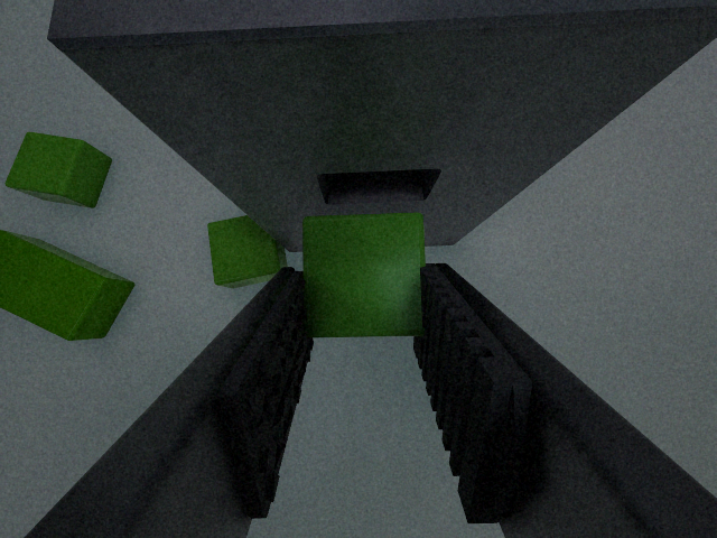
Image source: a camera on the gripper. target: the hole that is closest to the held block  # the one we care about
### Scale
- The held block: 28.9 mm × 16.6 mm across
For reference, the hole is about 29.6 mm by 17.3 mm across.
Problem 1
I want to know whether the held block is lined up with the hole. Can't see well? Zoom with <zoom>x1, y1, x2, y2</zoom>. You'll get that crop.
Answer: <zoom>230, 120, 480, 370</zoom>
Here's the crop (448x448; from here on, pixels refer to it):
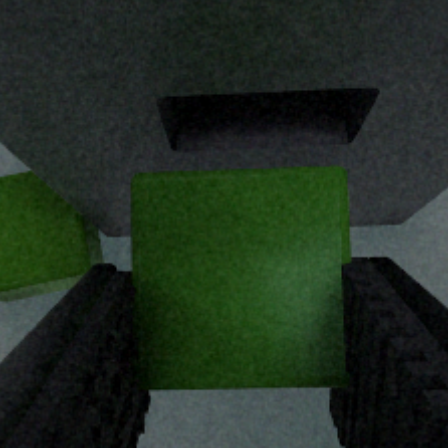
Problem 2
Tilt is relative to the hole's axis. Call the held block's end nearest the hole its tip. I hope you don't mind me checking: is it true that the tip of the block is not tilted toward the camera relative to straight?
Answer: No
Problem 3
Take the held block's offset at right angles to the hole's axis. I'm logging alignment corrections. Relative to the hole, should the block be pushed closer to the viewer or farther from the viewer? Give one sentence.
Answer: It should be pushed closer to the viewer.
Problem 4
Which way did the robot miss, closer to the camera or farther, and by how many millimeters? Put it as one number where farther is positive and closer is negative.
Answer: +1.5 mm
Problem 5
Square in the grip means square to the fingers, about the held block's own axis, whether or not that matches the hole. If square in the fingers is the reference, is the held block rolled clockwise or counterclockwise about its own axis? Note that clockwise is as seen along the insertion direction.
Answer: counterclockwise
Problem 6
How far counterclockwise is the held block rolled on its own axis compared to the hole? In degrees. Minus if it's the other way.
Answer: 1.7
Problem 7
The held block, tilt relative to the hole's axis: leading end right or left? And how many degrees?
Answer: right, 1.3°
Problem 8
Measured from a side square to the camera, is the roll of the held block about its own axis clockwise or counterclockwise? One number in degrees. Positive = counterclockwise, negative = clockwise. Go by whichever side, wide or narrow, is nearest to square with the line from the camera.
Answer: 1.1
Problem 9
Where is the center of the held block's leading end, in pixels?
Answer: (239, 181)
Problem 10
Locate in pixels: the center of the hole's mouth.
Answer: (264, 123)
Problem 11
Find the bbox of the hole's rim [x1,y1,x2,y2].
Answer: [154, 86, 382, 152]
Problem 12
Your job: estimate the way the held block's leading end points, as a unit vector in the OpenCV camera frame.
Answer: [-0.02, -1.00, 0.07]
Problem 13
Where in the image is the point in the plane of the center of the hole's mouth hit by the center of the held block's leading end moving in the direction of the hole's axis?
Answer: (237, 129)
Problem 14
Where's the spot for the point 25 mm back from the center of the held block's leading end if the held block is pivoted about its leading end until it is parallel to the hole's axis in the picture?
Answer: (247, 353)
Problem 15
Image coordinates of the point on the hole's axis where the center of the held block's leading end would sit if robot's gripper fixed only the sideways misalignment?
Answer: (267, 176)
